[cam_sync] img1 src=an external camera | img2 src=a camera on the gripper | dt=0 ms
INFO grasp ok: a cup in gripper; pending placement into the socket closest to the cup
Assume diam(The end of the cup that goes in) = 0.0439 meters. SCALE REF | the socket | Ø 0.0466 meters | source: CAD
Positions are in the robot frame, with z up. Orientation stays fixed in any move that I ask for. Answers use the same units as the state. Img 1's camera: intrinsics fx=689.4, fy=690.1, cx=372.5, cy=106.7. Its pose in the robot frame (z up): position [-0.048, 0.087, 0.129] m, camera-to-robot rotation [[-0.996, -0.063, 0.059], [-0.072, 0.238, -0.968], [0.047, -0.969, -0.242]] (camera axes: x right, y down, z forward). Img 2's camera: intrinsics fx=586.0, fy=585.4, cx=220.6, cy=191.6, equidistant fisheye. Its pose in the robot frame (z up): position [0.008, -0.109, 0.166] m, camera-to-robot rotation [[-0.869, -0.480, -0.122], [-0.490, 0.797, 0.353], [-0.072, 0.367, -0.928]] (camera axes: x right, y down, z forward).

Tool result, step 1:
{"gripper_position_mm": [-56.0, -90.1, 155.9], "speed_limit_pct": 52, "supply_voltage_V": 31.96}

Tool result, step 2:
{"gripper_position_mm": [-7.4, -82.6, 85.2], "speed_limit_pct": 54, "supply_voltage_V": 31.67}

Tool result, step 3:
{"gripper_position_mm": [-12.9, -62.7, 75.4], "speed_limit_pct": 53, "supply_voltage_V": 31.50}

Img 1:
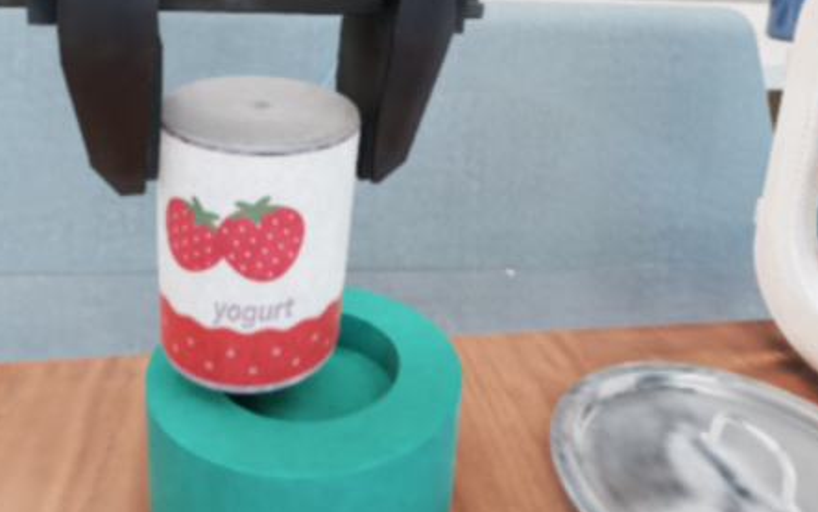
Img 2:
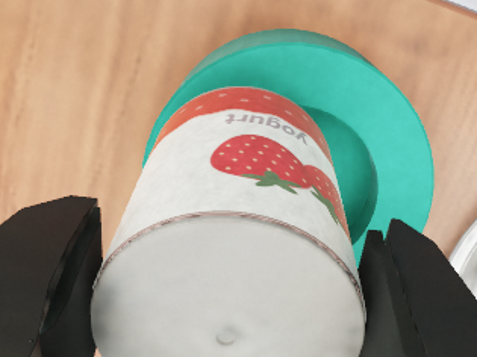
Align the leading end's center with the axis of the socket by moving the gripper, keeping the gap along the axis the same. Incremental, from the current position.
[-14.5, 1.0, 0.0]
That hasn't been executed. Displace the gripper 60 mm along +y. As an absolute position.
[-12.9, -2.7, 75.4]
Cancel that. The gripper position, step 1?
[-56.0, -90.1, 155.9]
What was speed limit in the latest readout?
53%
